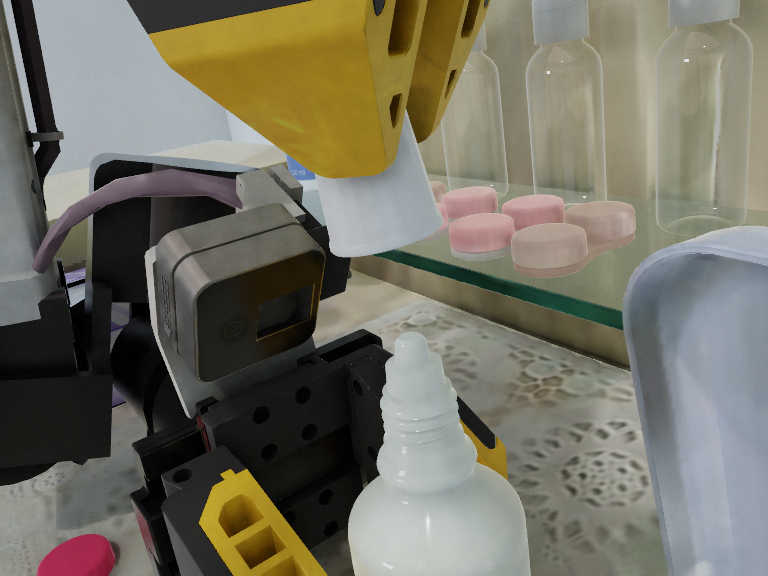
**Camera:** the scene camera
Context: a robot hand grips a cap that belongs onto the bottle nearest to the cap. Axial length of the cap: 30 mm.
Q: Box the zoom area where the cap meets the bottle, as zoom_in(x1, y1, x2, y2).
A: zoom_in(220, 80, 510, 370)
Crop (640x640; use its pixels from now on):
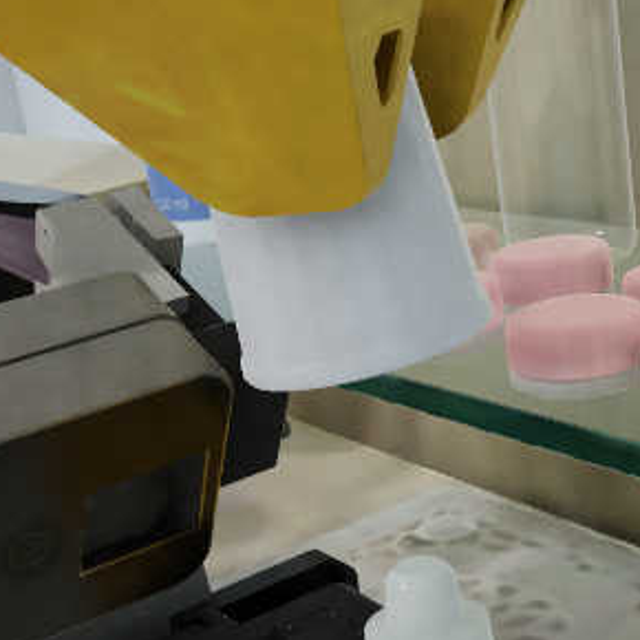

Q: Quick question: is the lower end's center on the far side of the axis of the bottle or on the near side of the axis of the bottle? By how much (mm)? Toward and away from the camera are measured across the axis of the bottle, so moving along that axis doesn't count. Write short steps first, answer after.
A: Lower end at (369,346), bottle at (418,565)
Gap along the axis ≈ 23.3 mm
Pushed straight on, it lands at (403,563)
Its miss has a component of 3.6 px to the far side
Scale that way ≈ 4.11 px/mm
Offset = 3.6 / 4.11 = 0.9 mm
=> far side, 0.9 mm

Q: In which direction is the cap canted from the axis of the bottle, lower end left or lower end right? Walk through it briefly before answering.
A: Lower end at (369,346)
10 mm back along its center line: (341,246)
If it were straight, that would be at (353,244)
The difference has a component of 11.6 px left
At about 10.63 px/mm, that's 11.6 / 10.63 = 1.1 mm
Its tail end leans asin(1.1 / 10) = 6° that way, so its lower end points right
=> right

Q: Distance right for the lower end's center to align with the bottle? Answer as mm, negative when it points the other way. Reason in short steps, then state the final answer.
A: Lower end at (369,346), bottle at (418,565)
Gap along the axis ≈ 23.3 mm
Pushed straight on, it lands at (403,563)
Its miss has a component of 13.9 px left
Scale that way ≈ 9.85 px/mm
Offset = 13.9 / 9.85 = 1.4 mm
=> 1.4
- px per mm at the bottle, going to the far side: 4.1
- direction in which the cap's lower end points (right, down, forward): [0.26, 0.92, 0.30]
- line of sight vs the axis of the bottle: 65°
